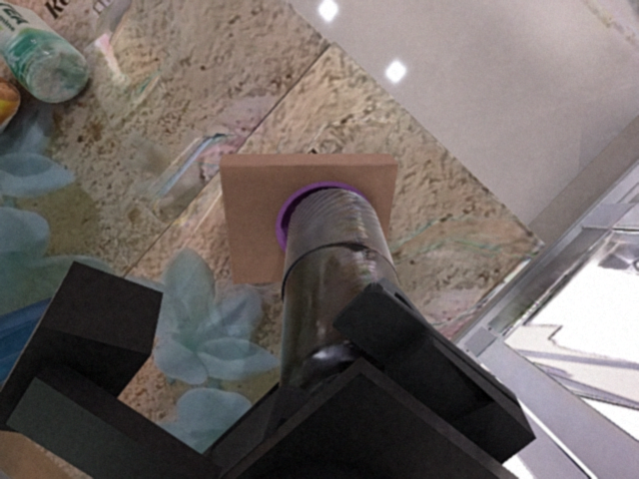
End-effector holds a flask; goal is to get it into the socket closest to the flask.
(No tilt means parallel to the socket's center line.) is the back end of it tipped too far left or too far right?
left
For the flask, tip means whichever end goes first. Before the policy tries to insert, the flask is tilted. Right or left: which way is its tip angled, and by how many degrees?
Right, 5 degrees
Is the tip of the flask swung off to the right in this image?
Yes.
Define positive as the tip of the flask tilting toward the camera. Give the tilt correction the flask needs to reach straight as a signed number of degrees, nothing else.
6
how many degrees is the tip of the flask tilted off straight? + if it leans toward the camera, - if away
-6°
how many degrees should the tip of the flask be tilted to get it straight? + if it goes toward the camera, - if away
+6°
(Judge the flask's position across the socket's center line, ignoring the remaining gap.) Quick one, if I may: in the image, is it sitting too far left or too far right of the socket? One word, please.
right
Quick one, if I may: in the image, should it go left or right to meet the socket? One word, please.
left
